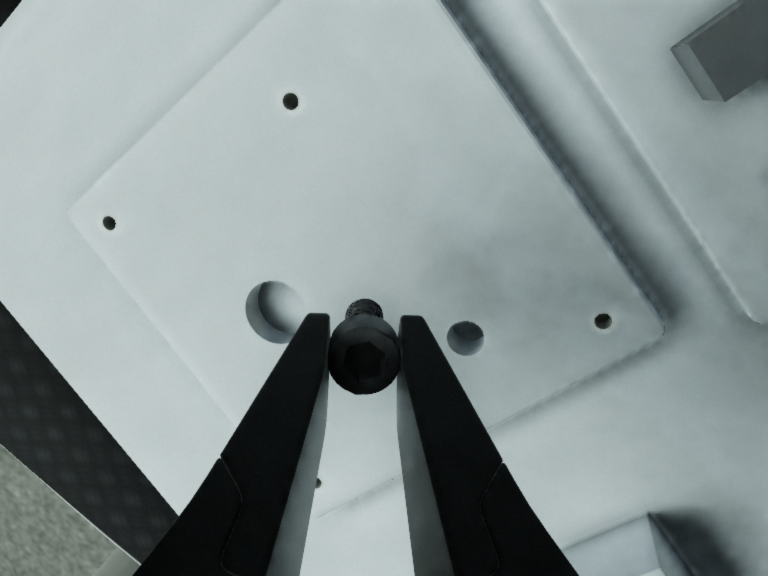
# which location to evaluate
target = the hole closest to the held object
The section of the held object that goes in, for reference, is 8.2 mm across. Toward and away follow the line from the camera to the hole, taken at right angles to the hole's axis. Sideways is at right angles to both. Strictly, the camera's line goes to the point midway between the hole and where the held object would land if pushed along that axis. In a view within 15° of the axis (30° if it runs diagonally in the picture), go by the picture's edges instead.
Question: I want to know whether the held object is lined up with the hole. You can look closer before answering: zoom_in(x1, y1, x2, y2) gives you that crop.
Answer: zoom_in(210, 110, 500, 400)
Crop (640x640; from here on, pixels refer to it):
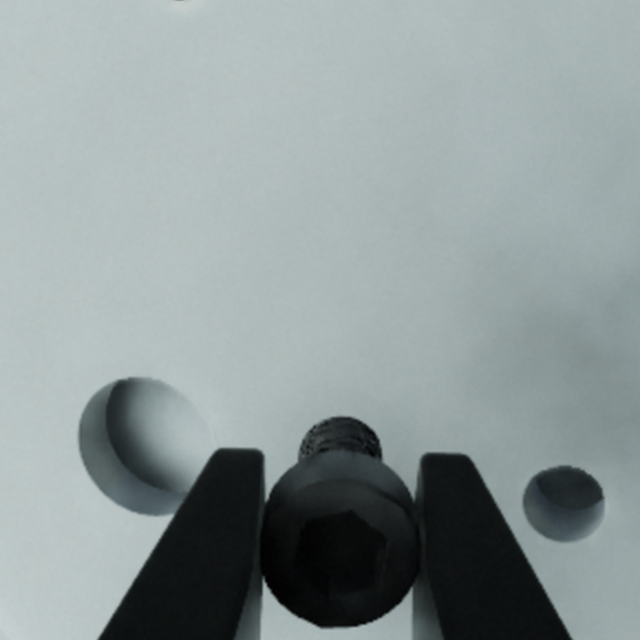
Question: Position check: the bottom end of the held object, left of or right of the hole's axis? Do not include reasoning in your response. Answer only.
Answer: left
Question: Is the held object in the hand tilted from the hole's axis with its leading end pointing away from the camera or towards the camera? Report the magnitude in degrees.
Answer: 10.3° away
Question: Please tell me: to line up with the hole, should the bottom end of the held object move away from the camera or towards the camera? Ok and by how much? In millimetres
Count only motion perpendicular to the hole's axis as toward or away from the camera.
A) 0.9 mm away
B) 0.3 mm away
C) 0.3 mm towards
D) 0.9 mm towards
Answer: A
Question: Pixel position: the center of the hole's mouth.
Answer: (564, 504)
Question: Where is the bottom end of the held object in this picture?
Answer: (340, 454)
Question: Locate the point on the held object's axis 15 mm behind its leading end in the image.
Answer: (340, 502)
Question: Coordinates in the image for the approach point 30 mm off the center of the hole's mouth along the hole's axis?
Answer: (526, 631)
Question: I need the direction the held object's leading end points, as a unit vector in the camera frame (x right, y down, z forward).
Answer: [-0.03, -0.24, 0.97]
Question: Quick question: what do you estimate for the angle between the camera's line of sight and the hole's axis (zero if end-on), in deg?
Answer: 23.2
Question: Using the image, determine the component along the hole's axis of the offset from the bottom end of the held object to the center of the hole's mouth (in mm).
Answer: 17.1
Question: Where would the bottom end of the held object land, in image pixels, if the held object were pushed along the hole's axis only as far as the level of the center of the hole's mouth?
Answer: (381, 401)
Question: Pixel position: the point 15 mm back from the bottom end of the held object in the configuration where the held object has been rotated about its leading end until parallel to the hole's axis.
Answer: (295, 512)
